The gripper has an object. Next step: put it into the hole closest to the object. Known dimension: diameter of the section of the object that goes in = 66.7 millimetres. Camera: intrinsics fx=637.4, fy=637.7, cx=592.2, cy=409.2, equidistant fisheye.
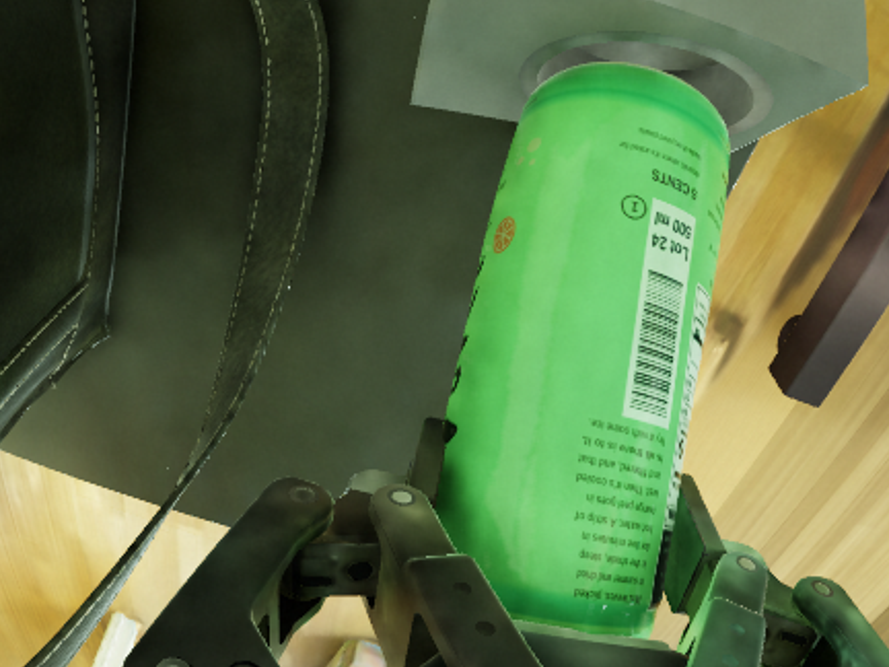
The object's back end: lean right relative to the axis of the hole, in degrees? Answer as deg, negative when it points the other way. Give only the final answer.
-4.0
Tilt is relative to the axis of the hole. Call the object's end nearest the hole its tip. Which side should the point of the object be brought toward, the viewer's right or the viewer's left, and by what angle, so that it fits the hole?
The viewer's left, 4.0°
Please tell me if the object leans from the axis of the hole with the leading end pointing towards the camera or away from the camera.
away
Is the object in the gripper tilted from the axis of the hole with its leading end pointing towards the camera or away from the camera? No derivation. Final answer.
away
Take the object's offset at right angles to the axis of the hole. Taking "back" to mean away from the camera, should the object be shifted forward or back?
forward
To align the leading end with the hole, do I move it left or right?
right
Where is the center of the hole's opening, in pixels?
(644, 95)
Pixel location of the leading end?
(628, 120)
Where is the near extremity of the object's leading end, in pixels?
(635, 59)
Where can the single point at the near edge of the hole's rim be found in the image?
(651, 42)
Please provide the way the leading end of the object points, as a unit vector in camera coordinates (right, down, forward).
[0.18, -0.97, 0.19]
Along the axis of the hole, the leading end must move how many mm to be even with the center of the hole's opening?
8.7 mm
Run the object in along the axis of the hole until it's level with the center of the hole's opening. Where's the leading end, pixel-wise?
(630, 96)
